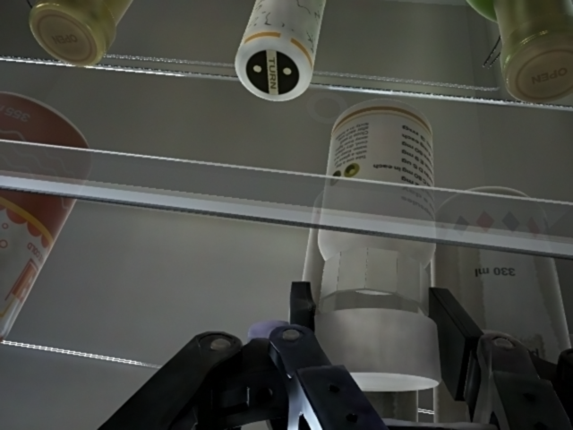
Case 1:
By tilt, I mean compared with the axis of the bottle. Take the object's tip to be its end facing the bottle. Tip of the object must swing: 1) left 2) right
2
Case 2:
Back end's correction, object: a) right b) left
b
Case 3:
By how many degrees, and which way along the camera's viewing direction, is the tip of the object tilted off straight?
6.3° toward the camera
